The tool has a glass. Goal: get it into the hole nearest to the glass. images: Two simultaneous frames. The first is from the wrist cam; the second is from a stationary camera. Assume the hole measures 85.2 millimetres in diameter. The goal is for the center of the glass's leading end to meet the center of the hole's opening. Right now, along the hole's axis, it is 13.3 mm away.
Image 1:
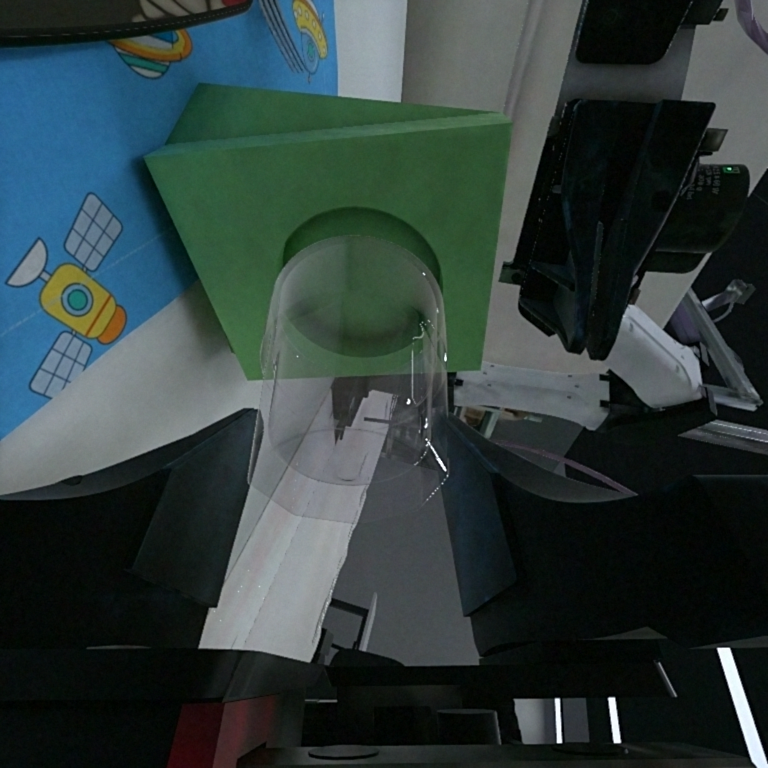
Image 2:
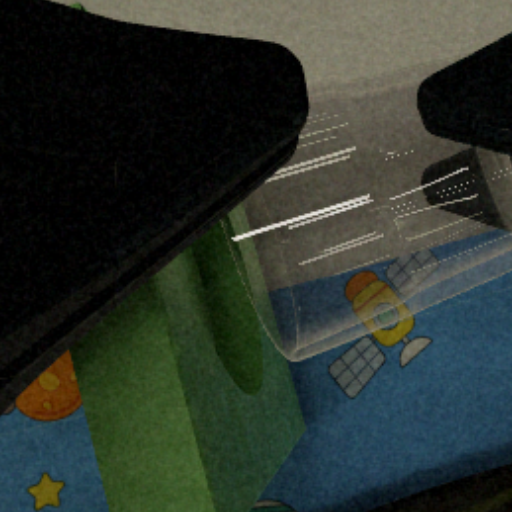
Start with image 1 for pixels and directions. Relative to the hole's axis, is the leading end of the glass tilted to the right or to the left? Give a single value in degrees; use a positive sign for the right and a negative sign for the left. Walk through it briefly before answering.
Leading end at (358, 317)
50 mm back along its center line: (353, 389)
If it were straight, that would be at (349, 388)
The difference has a component of 4.7 px to the right
At about 2.5 px/mm, that's 4.7 / 2.5 = 1.9 mm
Its tail end leans asin(1.9 / 50) = 2° that way, so its leading end points to the left
Answer: -2

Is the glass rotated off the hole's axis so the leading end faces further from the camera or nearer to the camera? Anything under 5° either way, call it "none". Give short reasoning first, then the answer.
If it were straight, the glass would be seen about 34° from end-on
It's seen about 35° from end-on
Its tail end leans 35 - 34 = 1° further from the camera, so its leading end points nearer to the camera
Answer: none

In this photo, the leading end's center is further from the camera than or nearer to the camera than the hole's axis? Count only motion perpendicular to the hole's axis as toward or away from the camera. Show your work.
Image 1: leading end at (358, 317), hole at (359, 293)
Image 2: leading end at (255, 235), hole at (219, 263)
Let g be the gap along the axis, d the offset away from image 1's camera, and s the offset to the right in image 1
s ≈ 1.2 mm
In image 1 it looks 11.5 mm out along the axis: 0.51 g + 0.86 d - 0.01 s = 11.5
In image 2 it looks 13.2 mm out along the axis: 0.98 g + 0.08 d - 0.19 s = 13.2
Solving: g = 13.3 mm, d = 5.5 mm
Answer: Further
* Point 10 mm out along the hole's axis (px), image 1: (357, 304)
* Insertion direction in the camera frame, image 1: [0.03, -0.70, 0.72]
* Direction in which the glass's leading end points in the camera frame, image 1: [-0.01, -0.71, 0.71]
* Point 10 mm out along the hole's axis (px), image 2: (249, 254)
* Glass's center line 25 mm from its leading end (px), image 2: (329, 210)
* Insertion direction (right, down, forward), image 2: [-0.96, 0.29, 0.04]
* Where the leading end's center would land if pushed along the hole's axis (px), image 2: (215, 247)
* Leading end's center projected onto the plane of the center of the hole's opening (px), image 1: (360, 303)

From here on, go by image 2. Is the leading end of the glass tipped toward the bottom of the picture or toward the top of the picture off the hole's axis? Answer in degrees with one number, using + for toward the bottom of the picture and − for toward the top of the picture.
1
